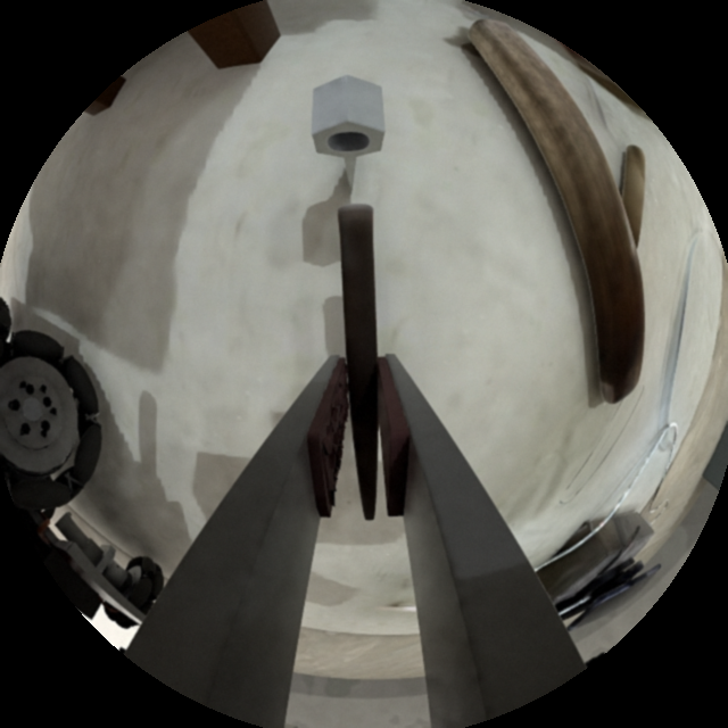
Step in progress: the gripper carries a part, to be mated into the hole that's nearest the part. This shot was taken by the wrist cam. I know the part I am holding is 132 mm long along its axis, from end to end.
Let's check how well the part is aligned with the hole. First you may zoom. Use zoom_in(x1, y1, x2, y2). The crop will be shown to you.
zoom_in(220, 120, 510, 410)
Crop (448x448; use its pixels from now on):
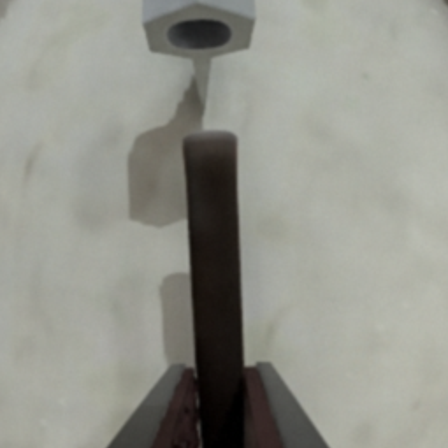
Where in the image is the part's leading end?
[209, 134]
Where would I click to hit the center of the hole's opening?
[199, 35]
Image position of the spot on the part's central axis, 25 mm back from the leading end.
[214, 252]
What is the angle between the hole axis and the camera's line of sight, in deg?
58
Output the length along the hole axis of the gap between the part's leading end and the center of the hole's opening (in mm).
25.2
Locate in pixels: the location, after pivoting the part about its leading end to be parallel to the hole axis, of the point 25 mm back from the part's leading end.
[213, 252]
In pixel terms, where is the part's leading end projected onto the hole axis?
[201, 135]
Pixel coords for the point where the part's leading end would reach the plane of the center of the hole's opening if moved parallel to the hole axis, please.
[206, 34]
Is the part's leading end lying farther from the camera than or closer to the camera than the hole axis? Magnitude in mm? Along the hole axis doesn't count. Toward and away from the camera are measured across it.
0.1 mm closer
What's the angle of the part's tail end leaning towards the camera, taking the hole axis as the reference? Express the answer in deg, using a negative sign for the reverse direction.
-1
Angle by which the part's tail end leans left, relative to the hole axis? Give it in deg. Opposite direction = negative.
-1
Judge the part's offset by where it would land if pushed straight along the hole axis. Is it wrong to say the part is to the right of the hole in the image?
No
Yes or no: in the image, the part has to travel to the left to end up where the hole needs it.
Yes
